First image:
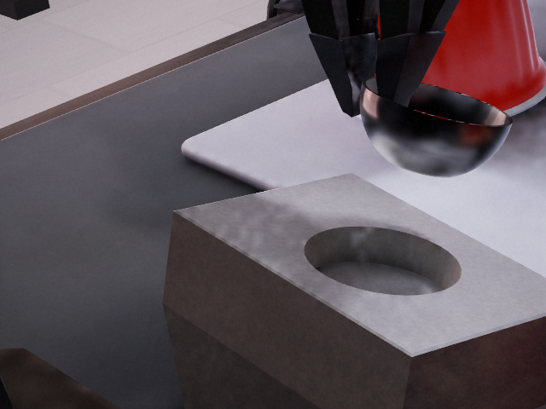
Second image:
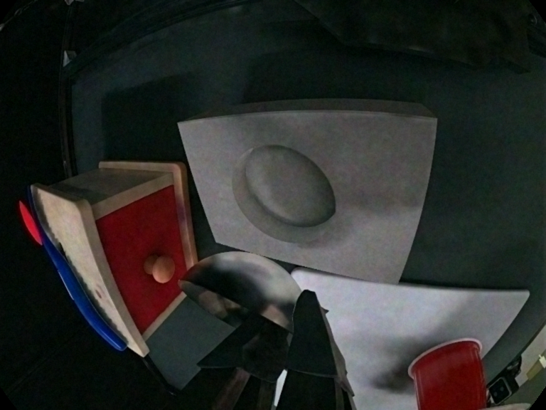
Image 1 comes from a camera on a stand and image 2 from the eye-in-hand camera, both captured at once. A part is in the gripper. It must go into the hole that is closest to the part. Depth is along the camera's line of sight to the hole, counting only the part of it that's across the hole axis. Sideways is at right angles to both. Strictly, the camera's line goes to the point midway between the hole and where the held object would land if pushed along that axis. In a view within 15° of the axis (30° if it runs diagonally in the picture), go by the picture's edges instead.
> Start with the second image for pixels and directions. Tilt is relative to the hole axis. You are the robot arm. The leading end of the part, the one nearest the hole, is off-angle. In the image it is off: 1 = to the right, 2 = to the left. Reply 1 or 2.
2
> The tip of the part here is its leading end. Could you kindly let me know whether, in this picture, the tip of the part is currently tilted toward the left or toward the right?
The tip is tilted toward the left.
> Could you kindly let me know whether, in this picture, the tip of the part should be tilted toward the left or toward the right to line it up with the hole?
The tip should be tilted toward the right.
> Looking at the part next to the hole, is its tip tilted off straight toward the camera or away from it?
Its tip is tilted off toward the camera.
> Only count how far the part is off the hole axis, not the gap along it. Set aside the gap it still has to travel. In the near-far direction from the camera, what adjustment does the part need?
Move it nearer the camera.
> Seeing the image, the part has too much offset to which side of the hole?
The right
